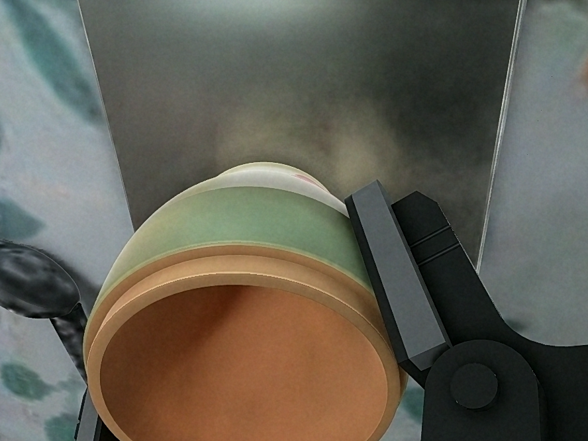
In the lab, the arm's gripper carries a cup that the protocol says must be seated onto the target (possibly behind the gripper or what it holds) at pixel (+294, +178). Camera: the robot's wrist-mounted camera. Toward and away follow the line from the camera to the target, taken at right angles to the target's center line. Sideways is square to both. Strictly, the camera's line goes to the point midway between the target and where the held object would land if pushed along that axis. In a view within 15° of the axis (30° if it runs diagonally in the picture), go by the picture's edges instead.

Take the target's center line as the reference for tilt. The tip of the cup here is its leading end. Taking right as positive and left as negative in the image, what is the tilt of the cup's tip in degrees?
-8°
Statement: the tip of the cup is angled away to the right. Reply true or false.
false
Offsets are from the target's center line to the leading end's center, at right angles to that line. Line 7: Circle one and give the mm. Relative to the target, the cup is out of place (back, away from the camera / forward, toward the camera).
Back, away from the camera, 13.7 mm
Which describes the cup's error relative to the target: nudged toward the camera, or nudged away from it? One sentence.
It's nudged away from the camera.
